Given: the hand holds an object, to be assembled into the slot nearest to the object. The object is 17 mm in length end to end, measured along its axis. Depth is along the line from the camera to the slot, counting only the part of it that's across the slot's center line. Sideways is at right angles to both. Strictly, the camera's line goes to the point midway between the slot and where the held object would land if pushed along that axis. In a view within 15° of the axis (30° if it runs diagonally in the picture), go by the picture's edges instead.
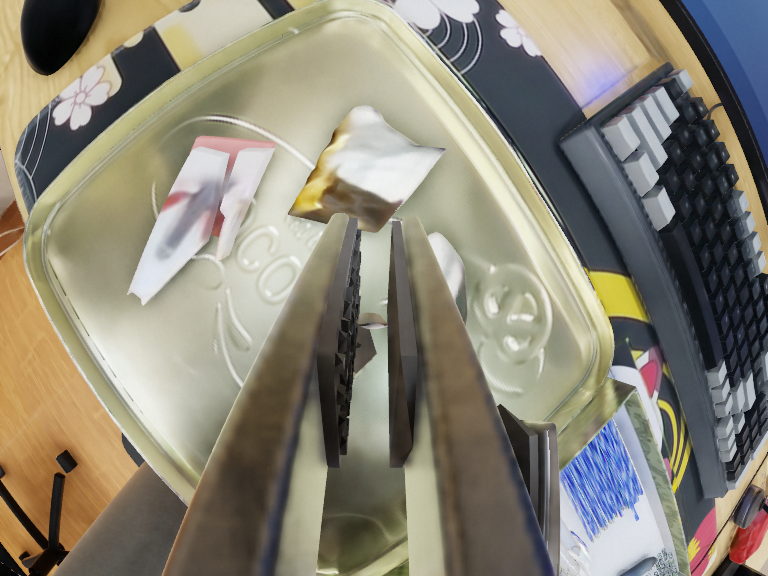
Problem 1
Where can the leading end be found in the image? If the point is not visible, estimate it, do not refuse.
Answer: x=366, y=316
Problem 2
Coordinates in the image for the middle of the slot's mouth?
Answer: x=348, y=345
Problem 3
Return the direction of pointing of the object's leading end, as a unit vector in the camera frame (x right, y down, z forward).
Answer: [-0.16, -0.07, 0.98]
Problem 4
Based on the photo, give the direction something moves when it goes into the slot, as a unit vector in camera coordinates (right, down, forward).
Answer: [-0.25, 0.42, 0.87]
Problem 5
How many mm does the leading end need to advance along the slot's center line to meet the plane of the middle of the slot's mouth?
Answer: 17 mm
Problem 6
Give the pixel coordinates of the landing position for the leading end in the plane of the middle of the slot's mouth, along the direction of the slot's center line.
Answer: x=355, y=334
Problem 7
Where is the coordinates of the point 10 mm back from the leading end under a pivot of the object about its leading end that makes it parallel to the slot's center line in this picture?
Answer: x=374, y=301
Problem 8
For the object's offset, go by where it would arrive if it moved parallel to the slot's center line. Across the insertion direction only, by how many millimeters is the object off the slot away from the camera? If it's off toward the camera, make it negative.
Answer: +4 mm
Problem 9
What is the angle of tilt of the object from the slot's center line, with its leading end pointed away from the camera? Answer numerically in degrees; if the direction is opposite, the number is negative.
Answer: 28
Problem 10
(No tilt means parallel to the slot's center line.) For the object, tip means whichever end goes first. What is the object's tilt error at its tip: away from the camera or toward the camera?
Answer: The tip is off by 28° away from the camera.
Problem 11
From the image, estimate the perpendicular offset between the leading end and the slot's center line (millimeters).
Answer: 4
